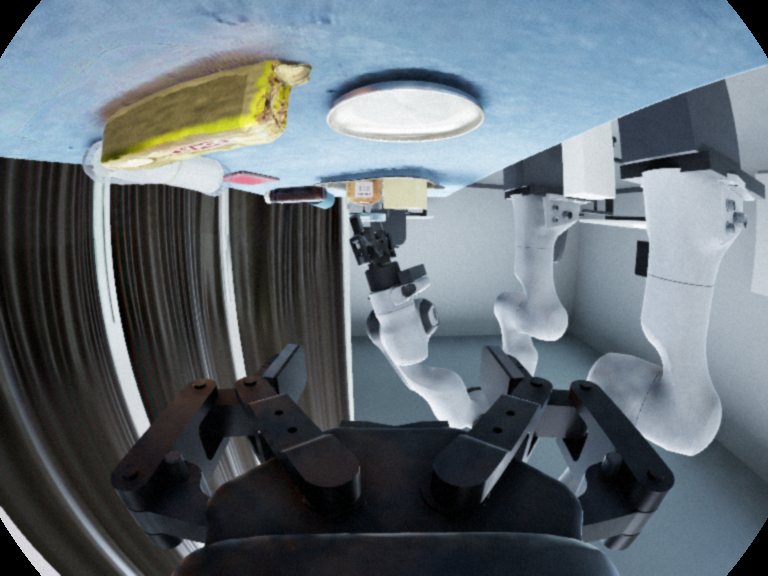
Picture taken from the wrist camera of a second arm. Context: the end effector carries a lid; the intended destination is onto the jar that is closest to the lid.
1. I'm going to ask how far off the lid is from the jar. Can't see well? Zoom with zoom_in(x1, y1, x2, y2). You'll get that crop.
zoom_in(300, 130, 400, 230)
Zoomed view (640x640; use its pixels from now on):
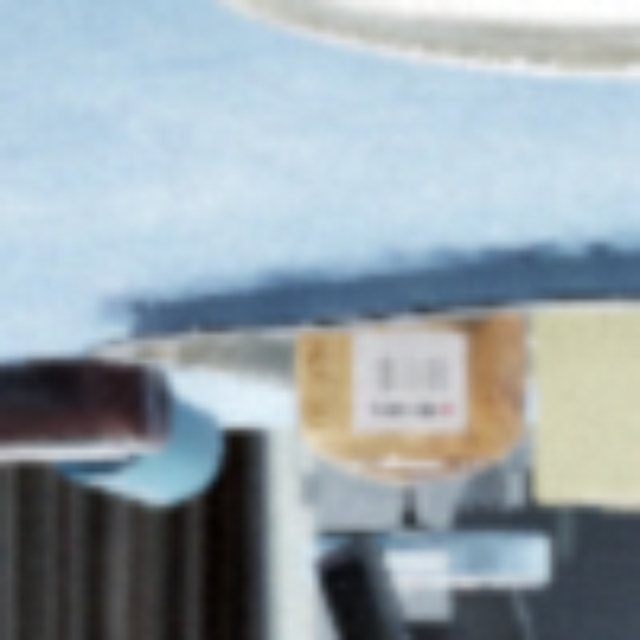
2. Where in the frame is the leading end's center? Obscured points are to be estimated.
(425, 541)
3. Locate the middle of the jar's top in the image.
(410, 505)
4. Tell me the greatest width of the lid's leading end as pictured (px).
248 px
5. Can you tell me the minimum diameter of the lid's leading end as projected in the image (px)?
14 px
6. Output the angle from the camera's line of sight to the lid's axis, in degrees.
87 degrees
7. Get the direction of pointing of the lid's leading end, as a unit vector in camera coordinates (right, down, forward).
[-0.02, -0.98, -0.18]
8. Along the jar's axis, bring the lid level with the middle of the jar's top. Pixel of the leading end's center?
(425, 501)
